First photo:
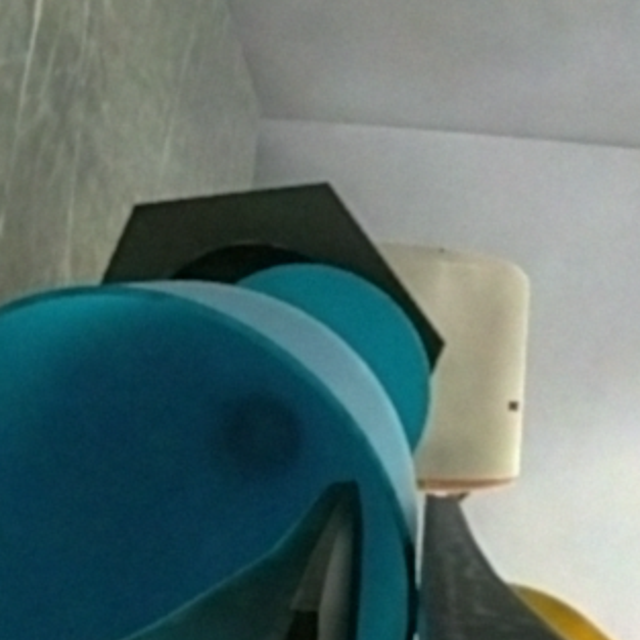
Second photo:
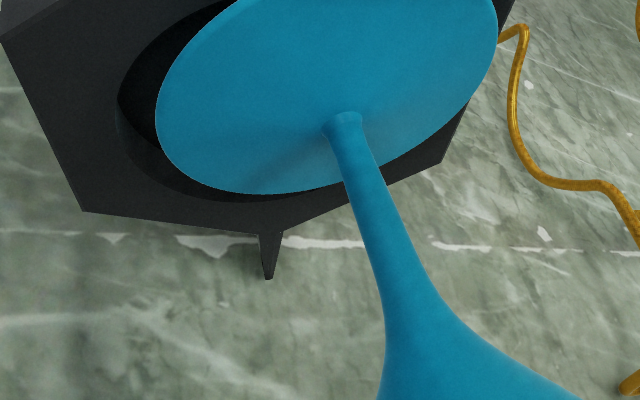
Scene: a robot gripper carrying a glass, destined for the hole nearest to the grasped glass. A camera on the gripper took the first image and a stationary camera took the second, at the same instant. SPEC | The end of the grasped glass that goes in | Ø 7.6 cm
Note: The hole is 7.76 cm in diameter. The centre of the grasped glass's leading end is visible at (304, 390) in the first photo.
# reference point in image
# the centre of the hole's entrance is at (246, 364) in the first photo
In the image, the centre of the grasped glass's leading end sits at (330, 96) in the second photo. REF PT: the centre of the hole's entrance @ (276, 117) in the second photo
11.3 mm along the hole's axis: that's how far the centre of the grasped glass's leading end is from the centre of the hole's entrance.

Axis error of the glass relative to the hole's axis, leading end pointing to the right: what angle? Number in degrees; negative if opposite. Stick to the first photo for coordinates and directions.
+5
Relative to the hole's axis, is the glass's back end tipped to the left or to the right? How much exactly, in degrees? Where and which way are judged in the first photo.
5 degrees left
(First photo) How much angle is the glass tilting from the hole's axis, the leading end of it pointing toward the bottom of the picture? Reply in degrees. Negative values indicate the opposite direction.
-6
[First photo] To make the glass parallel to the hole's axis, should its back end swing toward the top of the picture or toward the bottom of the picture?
Up
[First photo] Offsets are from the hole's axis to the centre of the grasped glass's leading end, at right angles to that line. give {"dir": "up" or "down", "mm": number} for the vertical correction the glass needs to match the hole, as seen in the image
{"dir": "up", "mm": 7.3}
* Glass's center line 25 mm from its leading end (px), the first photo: (289, 405)
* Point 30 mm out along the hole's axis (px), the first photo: (231, 368)
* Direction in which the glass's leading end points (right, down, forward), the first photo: [0.01, -0.06, 1.00]
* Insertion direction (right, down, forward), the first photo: [-0.07, 0.04, 1.00]
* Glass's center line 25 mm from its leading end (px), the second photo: (368, 193)
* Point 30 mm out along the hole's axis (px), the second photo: (301, 217)
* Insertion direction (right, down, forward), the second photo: [-0.22, -0.83, 0.51]
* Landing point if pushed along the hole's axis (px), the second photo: (319, 61)
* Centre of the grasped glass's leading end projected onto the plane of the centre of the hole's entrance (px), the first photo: (307, 388)
